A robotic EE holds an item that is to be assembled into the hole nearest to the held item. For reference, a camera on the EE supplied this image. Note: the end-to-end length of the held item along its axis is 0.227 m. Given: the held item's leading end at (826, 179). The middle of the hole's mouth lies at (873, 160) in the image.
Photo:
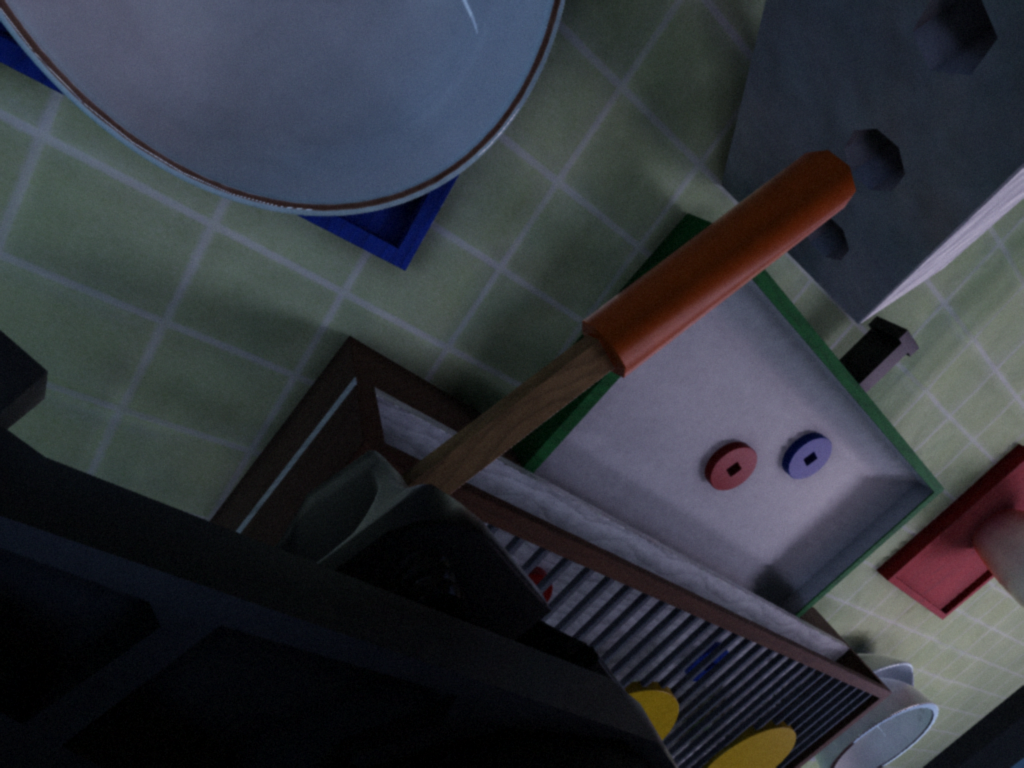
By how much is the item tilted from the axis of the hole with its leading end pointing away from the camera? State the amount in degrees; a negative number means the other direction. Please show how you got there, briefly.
If it were straight, the item would be seen about 57° from end-on
It's seen about 50° from end-on
Its tail end leans 57 - 50 = 7° nearer to the camera, so its leading end points further from the camera
=> 7
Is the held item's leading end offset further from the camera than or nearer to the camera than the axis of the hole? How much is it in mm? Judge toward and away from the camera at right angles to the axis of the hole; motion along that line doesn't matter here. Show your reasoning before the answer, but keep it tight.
Leading end at (826, 179), hole at (873, 160)
Gap along the axis ≈ 20.6 mm
Pushed straight in, it lands at (893, 133)
Its miss has a component of 32.6 px nearer to the camera
Scale that way ≈ 2.9 px/mm
Offset = 32.6 / 2.9 = 11.2 mm
=> nearer, 11.2 mm
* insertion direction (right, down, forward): [0.83, -0.56, -0.03]
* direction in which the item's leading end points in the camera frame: [0.79, -0.60, 0.10]
